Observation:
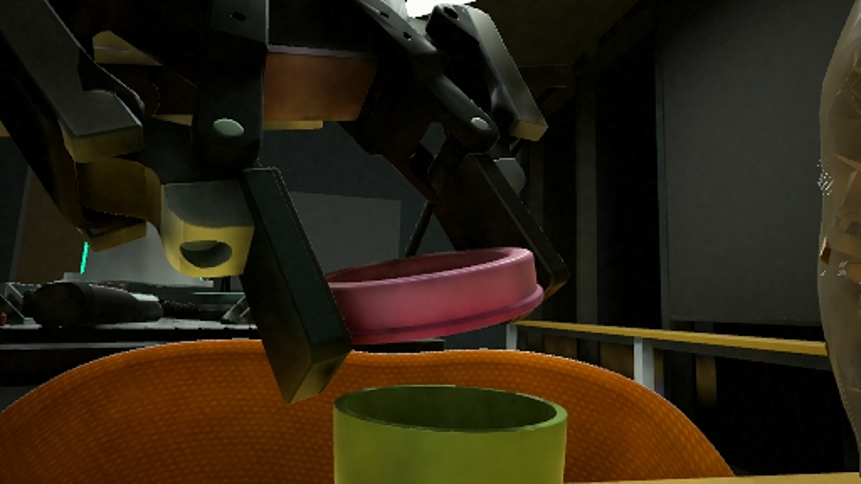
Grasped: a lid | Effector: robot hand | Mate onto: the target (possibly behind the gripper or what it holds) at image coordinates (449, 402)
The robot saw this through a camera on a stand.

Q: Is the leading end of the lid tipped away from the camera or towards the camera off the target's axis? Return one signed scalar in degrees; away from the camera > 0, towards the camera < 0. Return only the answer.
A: 11
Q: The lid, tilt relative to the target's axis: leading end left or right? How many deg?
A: 10° right
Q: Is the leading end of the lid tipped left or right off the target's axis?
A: Right
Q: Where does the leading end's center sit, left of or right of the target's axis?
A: Left
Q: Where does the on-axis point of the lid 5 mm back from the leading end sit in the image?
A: (420, 285)
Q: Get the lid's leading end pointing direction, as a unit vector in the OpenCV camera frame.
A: [0.14, 0.99, 0.05]
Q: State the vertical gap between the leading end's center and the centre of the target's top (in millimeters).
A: 18.0
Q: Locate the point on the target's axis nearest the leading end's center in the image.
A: (452, 310)
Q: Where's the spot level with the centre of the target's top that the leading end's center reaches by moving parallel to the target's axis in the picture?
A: (420, 399)
